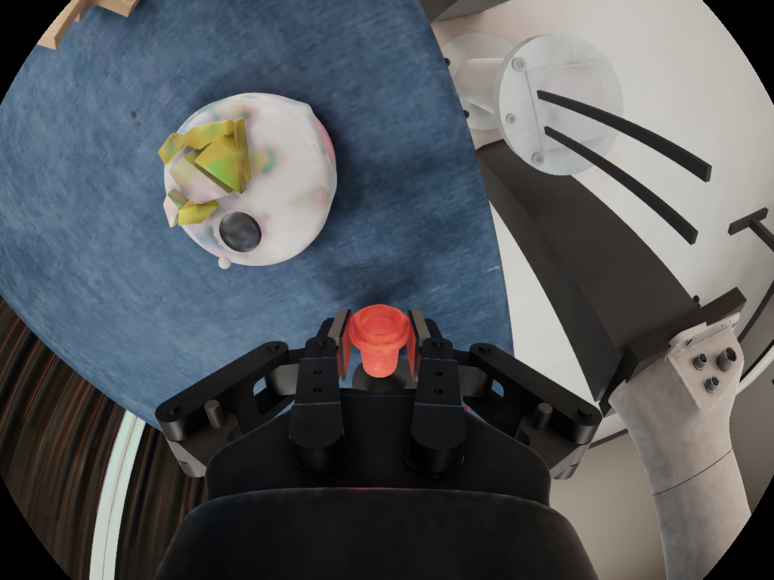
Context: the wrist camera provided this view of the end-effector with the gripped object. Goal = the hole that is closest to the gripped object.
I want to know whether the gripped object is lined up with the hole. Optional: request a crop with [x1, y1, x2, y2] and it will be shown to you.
[330, 290, 460, 420]
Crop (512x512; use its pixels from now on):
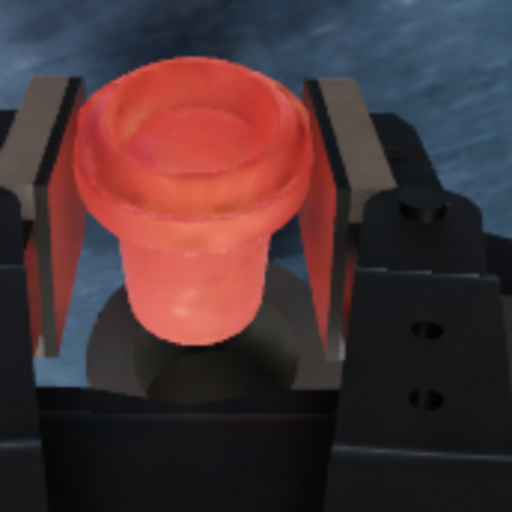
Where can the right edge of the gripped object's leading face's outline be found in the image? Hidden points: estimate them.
[260, 300]
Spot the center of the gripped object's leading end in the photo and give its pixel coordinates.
[195, 300]
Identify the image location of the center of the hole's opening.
[216, 355]
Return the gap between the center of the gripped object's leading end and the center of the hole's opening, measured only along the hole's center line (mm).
16.6 mm
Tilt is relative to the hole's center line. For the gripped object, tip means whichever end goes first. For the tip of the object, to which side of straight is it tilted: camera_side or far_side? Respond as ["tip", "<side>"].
["tip", "camera_side"]
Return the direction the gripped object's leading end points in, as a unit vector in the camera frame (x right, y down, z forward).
[-0.01, 0.83, 0.56]
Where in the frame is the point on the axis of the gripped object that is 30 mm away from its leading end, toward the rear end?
[193, 147]
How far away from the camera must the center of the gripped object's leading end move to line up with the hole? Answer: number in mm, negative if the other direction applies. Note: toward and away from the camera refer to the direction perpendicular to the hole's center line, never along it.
0.2
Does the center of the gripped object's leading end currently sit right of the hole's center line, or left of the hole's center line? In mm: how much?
left, 3.1 mm
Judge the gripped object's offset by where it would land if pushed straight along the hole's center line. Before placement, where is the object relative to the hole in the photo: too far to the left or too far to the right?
It's too far to the left.
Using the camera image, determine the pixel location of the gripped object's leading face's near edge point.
[195, 351]
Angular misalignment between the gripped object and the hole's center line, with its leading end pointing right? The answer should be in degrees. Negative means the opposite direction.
0
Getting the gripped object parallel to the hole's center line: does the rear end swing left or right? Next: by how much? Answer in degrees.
0 degrees
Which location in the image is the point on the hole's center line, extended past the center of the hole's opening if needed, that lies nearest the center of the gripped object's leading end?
[216, 299]
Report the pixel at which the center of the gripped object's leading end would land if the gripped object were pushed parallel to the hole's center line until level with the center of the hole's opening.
[196, 356]
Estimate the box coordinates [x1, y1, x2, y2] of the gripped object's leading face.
[130, 253, 259, 351]
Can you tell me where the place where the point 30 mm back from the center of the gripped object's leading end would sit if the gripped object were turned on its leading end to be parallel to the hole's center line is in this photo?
[192, 172]
